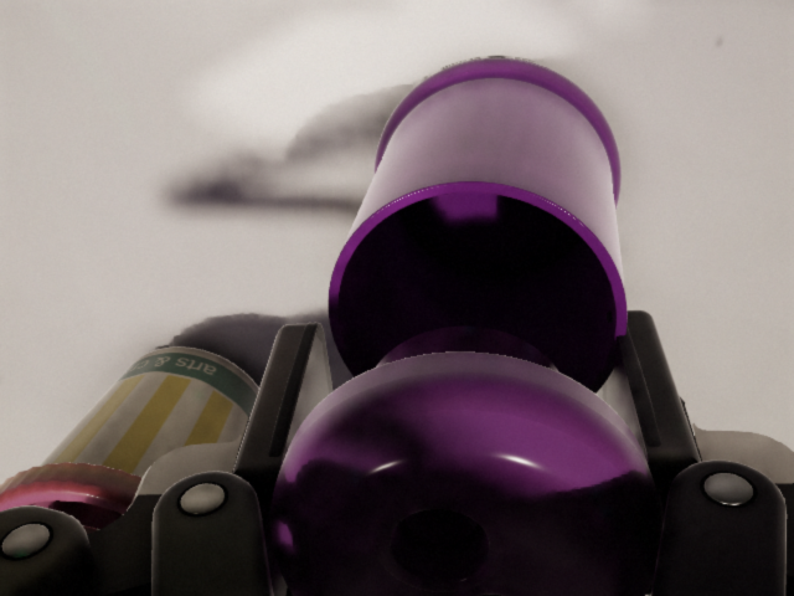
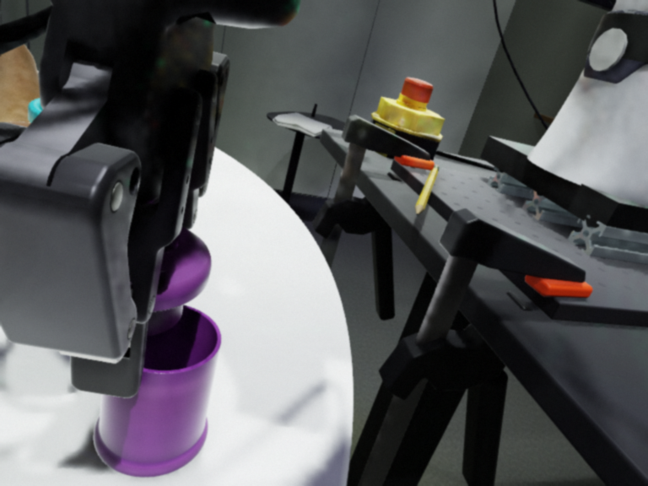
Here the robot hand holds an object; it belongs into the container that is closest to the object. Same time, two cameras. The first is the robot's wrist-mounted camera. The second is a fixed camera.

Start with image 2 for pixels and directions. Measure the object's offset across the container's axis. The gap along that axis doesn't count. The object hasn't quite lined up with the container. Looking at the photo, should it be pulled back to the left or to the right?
It should be pulled back to the right.

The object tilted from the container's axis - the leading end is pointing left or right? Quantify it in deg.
right, 2°

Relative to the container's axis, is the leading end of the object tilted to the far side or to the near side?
far side

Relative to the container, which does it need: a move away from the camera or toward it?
toward

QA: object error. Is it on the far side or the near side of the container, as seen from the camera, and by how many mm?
Far side, 2.9 mm
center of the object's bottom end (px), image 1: (465, 413)
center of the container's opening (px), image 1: (473, 320)
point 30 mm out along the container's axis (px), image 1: (453, 455)
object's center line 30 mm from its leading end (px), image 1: (462, 578)
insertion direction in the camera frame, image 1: [0.15, -0.50, 0.85]
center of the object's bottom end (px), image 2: (142, 309)
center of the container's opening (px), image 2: (165, 334)
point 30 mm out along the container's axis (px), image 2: (174, 268)
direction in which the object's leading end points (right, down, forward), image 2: [-0.23, 0.84, 0.48]
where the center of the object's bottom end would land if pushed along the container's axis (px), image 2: (140, 328)
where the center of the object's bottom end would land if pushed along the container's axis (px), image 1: (470, 377)
